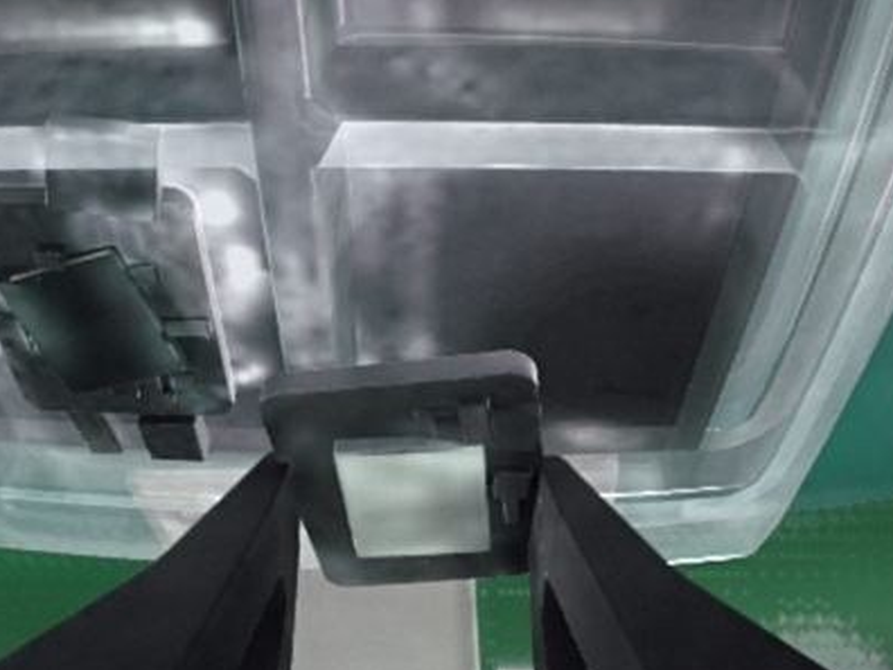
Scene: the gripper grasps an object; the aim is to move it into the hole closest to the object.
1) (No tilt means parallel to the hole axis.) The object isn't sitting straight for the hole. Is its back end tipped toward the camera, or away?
Toward
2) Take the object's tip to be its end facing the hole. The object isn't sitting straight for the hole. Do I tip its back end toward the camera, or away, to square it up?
Away
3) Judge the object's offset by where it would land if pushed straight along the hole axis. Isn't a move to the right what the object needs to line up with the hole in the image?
Yes
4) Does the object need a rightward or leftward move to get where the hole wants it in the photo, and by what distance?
Rightward, 14.6 mm
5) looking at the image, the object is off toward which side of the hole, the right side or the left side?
the left side
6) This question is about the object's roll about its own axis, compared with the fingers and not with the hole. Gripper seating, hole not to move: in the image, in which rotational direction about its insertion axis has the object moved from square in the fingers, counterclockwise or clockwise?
Counterclockwise
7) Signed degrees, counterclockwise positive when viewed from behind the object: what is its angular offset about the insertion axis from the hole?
+9
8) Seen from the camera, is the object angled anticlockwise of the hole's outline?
Yes
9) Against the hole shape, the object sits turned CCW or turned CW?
CCW
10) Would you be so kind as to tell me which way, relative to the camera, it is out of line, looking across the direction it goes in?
Away from the camera
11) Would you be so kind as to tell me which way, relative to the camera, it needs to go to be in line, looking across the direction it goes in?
Toward the camera
